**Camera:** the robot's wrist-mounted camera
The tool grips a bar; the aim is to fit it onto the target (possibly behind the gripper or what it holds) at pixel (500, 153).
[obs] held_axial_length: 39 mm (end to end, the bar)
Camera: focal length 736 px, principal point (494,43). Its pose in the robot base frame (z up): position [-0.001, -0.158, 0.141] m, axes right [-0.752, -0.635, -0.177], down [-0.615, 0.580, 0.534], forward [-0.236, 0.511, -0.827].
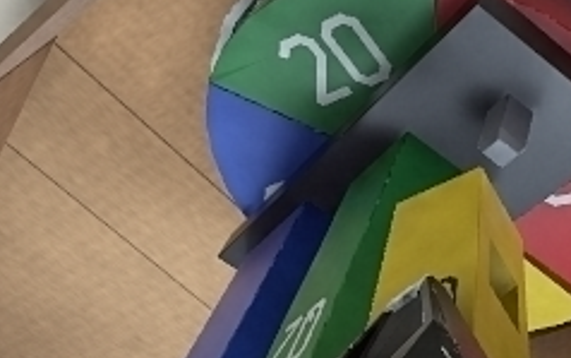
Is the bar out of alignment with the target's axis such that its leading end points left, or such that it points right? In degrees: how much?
7° left

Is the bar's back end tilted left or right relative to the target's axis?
Right

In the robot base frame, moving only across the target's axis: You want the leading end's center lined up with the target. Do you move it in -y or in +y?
+y

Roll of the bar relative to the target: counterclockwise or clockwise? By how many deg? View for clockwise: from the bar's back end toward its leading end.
22° clockwise

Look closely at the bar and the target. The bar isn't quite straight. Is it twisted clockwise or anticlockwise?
clockwise

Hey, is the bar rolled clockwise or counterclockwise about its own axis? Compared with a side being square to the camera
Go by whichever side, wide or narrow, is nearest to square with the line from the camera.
Counterclockwise

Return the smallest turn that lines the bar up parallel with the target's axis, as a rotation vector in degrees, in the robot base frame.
[-17, -1, 0]

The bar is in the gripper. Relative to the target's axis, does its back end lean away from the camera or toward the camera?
Toward

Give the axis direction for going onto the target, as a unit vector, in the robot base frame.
[0.00, 0.00, -1.00]

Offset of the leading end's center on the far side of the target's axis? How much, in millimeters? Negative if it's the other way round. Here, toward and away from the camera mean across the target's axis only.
-7

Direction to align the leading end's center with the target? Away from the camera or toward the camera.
Away

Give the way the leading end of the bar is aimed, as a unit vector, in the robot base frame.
[-0.02, 0.29, -0.96]

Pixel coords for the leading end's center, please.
(460,222)

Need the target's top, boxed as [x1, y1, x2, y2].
[477, 135, 522, 170]

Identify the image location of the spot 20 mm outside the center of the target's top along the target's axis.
(478,237)

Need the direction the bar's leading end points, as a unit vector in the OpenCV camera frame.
[0.00, -0.33, 0.94]

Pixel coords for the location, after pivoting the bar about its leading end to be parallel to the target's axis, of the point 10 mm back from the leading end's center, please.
(444,276)

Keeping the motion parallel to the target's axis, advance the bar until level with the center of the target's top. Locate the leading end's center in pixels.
(489,121)

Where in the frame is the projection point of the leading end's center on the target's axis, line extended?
(473,256)

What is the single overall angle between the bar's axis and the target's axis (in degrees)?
17
